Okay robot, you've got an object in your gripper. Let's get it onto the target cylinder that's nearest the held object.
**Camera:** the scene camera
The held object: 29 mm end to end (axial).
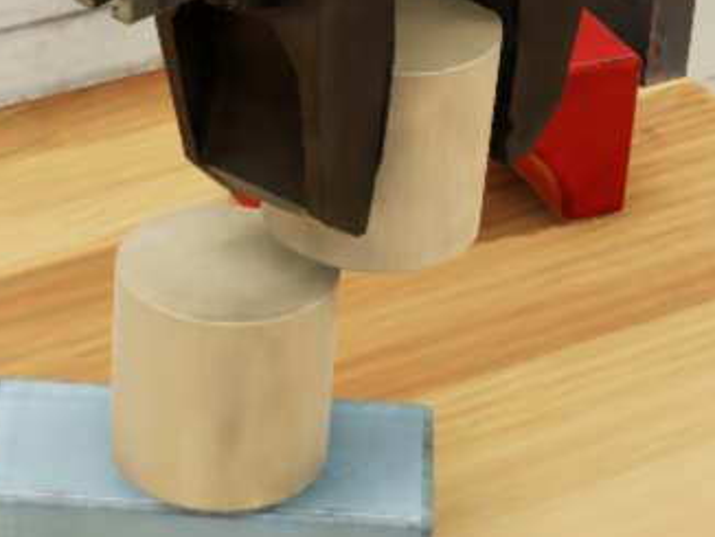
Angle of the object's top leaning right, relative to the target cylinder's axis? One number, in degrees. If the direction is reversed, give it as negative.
1.0
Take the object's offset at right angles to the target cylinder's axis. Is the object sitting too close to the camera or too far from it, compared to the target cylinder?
Too far
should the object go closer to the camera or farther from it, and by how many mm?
closer to the camera, 9.4 mm
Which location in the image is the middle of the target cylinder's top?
[228, 260]
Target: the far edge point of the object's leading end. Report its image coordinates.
[371, 160]
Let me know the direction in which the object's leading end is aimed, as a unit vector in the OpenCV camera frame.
[-0.09, 0.85, 0.52]
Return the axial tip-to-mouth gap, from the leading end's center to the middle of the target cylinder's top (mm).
2.4 mm
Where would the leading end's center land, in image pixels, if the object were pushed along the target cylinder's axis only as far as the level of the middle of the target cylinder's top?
[368, 231]
